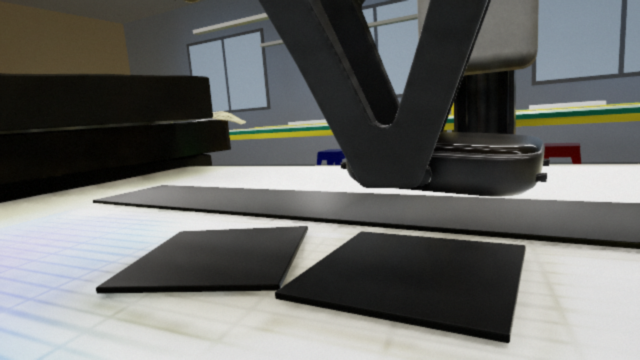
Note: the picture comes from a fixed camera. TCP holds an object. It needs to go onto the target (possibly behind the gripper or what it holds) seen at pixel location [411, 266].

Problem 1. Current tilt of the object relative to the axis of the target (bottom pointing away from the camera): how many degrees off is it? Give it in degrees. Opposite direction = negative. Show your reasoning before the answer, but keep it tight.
If it were straight, the object would be seen about 79° from end-on
It's seen about 79° from end-on
Its upper end leans 79 - 79 = 0°
Answer: 0
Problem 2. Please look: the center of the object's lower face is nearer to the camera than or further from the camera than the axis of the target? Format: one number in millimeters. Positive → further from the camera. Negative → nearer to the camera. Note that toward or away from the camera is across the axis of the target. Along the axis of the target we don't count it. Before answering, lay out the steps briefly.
Bottom at (442, 181), target at (411, 266)
Gap along the axis ≈ 21.1 mm
Pushed straight on, it lands at (443, 252)
Its miss has a component of 14.3 px further from the camera
Scale that way ≈ 1.31 px/mm
Offset = 14.3 / 1.31 = 10.9 mm
Answer: 10.9
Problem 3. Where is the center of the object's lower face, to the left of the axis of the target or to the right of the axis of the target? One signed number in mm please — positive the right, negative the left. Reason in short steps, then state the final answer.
Bottom at (442, 181), target at (411, 266)
Gap along the axis ≈ 21.1 mm
Pushed straight on, it lands at (443, 252)
Its miss has a component of 33.2 px to the right
Scale that way ≈ 3.68 px/mm
Offset = 33.2 / 3.68 = 9.0 mm
Answer: 9.0
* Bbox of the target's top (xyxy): [273, 229, 526, 340]
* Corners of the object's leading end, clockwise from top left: (342, 187), (391, 167), (534, 176), (525, 204)
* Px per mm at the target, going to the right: 3.8
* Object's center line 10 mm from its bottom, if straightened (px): (441, 146)
